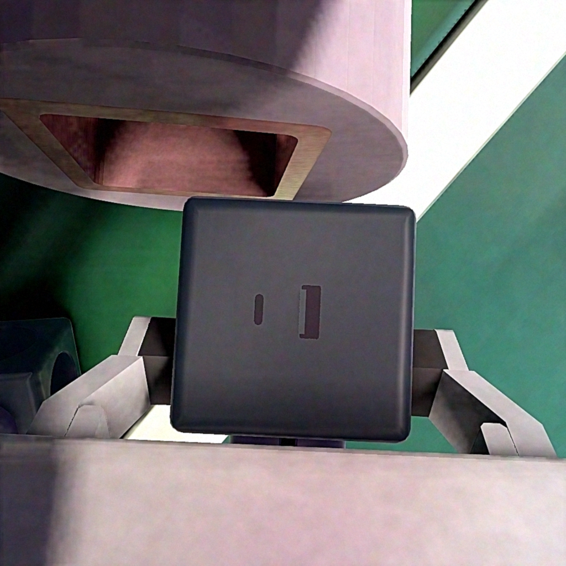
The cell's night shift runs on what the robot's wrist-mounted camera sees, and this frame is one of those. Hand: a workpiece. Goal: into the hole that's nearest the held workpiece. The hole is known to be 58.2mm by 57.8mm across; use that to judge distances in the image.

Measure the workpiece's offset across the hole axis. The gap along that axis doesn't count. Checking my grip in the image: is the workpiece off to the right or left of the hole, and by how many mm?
Right, 33.9 mm

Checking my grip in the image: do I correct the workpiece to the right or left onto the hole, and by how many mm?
Left, 33.9 mm

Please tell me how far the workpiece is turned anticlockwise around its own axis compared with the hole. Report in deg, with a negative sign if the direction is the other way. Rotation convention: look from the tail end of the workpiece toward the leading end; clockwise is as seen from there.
8

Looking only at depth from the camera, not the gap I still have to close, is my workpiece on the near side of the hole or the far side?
It's on the far side.

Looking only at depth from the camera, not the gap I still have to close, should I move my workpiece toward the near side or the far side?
Toward the near side.

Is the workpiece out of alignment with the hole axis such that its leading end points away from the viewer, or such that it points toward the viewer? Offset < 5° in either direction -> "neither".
neither

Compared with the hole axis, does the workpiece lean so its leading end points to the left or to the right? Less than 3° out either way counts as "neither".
neither

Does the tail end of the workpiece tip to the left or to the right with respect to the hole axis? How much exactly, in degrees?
0°
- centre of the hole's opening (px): (180, 164)
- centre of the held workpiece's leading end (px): (297, 219)
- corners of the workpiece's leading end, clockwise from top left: (187, 190), (413, 201), (374, 238), (217, 231)
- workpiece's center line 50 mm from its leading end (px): (289, 391)
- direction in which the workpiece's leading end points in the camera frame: [0.05, -1.00, 0.08]
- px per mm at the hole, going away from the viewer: 1.2
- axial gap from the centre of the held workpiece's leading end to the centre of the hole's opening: 1.16 cm
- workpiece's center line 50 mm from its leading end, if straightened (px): (291, 391)
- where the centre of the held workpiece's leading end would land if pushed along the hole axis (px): (299, 180)
